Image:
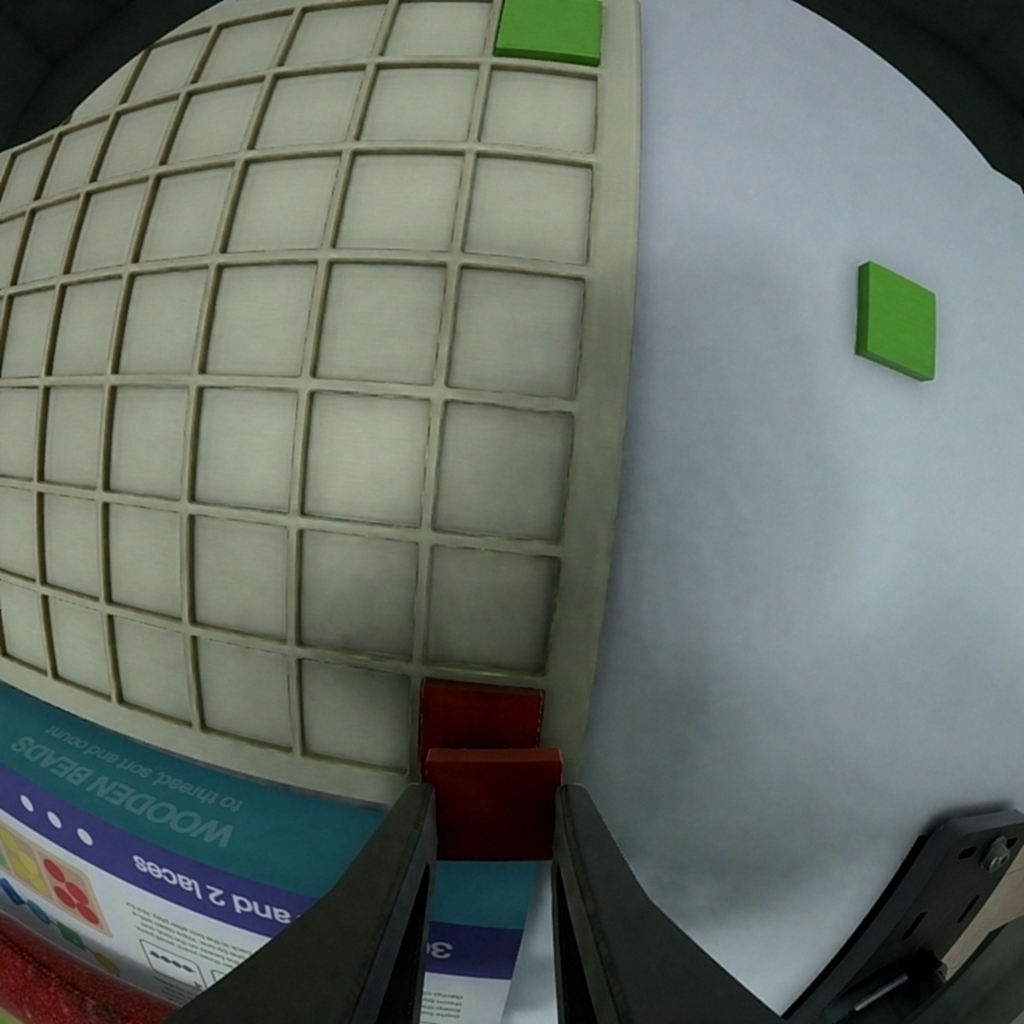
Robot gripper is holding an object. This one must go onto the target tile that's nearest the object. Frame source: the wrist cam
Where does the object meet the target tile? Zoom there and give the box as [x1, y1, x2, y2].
[320, 590, 630, 900]
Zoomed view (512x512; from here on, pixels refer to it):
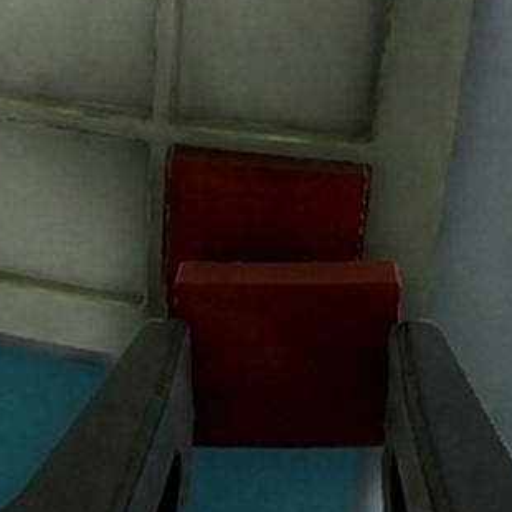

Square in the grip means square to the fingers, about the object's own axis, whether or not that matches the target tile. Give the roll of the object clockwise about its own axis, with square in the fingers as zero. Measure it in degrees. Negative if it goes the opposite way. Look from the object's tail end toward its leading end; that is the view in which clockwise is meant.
-2

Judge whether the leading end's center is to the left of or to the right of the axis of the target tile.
Right

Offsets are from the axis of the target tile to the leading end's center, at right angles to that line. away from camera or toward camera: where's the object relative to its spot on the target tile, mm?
away from camera, 6.7 mm

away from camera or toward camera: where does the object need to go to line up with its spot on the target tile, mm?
toward camera, 6.7 mm

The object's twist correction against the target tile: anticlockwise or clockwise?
The twist correction is clockwise.

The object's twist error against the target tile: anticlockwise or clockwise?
The twist error is anticlockwise.

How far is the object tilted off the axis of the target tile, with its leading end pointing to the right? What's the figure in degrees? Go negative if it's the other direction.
0

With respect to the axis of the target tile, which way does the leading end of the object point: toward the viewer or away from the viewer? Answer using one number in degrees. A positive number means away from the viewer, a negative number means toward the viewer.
2

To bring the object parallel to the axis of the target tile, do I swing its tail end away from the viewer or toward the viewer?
Away

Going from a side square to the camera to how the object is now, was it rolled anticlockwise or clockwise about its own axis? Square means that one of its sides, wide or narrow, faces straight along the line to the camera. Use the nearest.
Anticlockwise
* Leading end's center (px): (289, 347)
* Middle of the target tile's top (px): (262, 253)
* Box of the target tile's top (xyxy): [164, 158, 368, 335]
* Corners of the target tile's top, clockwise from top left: (167, 158), (368, 174), (349, 335), (164, 320)
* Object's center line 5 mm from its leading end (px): (289, 371)
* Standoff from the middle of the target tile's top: 11.8 mm
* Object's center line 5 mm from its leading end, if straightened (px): (288, 372)
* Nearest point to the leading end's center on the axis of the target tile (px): (257, 301)
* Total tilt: 2 degrees
